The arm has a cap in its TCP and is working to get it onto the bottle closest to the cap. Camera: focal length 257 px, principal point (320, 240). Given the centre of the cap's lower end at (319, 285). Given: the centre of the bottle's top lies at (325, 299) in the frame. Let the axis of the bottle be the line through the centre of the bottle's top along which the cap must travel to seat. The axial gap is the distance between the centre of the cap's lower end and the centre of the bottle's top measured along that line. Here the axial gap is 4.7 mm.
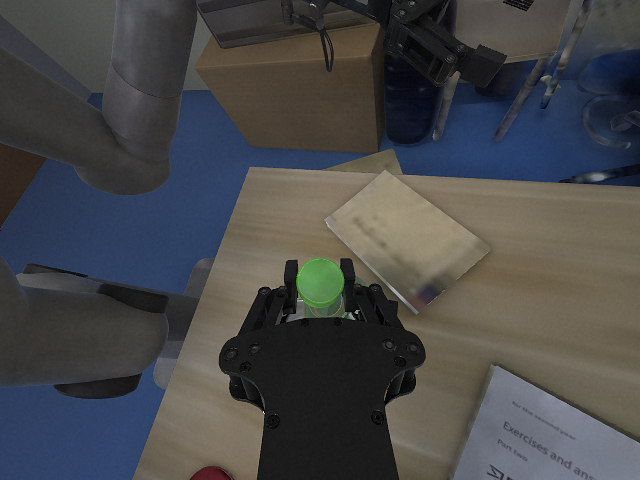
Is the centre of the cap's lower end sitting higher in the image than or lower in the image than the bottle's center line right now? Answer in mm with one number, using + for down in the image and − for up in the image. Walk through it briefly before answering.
Leading end at (319, 285), bottle at (325, 299)
Gap along the axis ≈ 4.7 mm
Pushed straight on, it lands at (321, 286)
Its miss has a component of 13.6 px up in the image
Scale that way ≈ 1.48 px/mm
Offset = 13.6 / 1.48 = 9.2 mm
Answer: -9.2

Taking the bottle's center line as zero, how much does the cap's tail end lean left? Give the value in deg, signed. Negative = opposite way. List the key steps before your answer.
Leading end at (319, 285)
10 mm back along its center line: (319, 282)
If it were straight, that would be at (315, 282)
The difference has a component of 3.8 px right
At about 1.52 px/mm, that's 3.8 / 1.52 = 2.5 mm
Its tail end leans asin(2.5 / 10) = 14° that way, so its leading end points left
Answer: -14

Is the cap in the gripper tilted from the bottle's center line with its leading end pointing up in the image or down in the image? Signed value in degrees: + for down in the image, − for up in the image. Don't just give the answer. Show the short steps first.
Leading end at (319, 285)
10 mm back along its center line: (319, 282)
If it were straight, that would be at (315, 282)
The difference has a component of 0.3 px down in the image
At about 1.56 px/mm, that's 0.3 / 1.56 = 0.2 mm
Its tail end leans asin(0.2 / 10) = 1° that way, so its leading end points up in the image
Answer: -1

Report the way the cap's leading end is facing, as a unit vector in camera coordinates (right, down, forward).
[0.00, 0.35, 0.94]
